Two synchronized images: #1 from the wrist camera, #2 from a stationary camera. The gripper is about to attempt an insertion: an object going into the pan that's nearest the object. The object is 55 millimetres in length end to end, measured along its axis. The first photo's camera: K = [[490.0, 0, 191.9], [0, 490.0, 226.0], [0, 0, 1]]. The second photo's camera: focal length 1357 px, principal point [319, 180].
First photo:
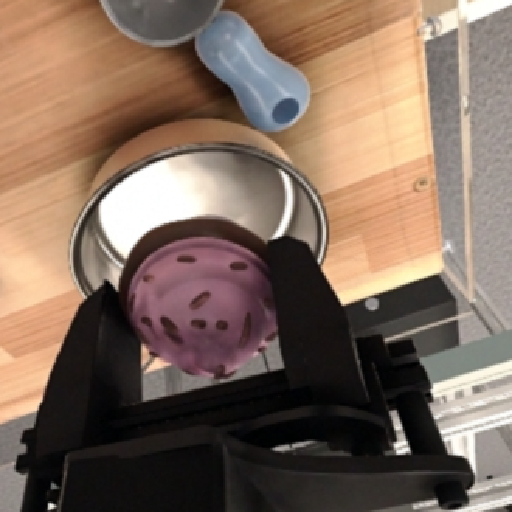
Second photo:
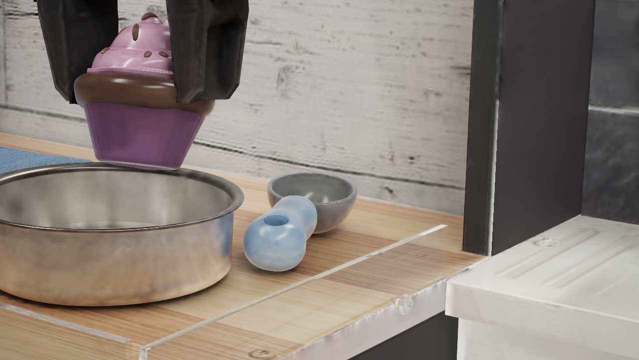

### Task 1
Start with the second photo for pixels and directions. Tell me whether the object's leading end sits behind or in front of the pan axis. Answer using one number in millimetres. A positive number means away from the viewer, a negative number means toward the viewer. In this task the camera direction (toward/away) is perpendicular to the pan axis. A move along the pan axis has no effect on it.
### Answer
+4.6
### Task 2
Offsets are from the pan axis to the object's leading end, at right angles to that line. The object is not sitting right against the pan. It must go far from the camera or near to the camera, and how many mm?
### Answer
Near to the camera, by 4.6 mm.
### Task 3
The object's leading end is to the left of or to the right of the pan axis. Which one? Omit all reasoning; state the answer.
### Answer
right
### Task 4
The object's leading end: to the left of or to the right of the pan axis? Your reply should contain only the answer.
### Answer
right
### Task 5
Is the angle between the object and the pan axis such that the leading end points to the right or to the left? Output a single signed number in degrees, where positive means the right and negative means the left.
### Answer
-7
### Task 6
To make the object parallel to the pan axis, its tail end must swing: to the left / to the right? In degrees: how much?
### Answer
left, 7°
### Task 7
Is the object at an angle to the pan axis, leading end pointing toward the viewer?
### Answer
yes
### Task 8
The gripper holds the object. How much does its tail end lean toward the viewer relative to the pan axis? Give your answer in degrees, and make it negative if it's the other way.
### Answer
-16
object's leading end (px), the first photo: [209, 252]
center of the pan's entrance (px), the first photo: [204, 256]
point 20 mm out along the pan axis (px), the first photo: [211, 296]
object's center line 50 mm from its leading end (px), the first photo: [198, 349]
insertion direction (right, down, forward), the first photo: [-0.11, -0.64, 0.76]
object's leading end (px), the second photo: [137, 165]
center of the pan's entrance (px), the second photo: [107, 196]
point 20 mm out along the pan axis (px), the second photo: [106, 141]
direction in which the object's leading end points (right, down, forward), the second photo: [-0.10, 0.99, -0.06]
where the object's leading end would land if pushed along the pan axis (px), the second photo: [137, 192]
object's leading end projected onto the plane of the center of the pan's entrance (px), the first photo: [205, 233]
